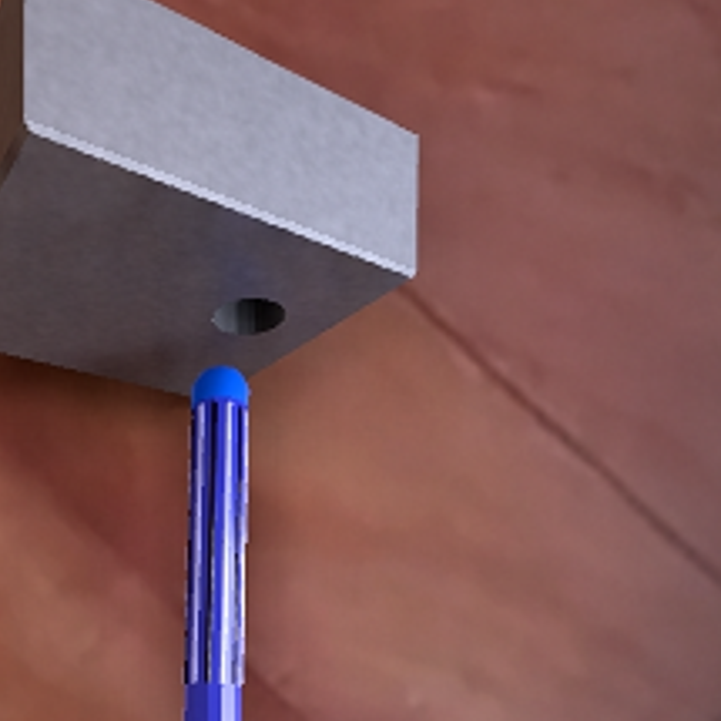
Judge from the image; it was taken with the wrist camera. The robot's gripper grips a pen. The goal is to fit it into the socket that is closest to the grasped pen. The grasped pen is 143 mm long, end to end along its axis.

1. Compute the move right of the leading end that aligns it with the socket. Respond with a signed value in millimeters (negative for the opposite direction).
+3
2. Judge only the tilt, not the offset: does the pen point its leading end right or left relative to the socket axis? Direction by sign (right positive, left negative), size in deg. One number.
+1
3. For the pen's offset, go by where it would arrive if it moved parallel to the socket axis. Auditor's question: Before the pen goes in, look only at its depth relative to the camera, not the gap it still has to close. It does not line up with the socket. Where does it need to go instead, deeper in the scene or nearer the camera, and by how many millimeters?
Nearer the camera, 5 mm
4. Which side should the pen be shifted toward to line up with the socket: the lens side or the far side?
the lens side
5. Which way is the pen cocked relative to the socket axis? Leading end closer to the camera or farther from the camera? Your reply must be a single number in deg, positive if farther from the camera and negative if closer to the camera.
+4
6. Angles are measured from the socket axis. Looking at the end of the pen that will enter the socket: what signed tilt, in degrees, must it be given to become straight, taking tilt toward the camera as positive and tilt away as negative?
4°
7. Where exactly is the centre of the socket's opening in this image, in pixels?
(248, 317)
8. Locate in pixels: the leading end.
(220, 377)
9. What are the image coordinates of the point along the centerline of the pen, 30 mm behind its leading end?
(214, 625)
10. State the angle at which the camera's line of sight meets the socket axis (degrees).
64 degrees
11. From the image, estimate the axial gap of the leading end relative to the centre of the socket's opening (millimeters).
5 mm
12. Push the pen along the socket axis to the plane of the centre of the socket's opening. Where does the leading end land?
(220, 338)
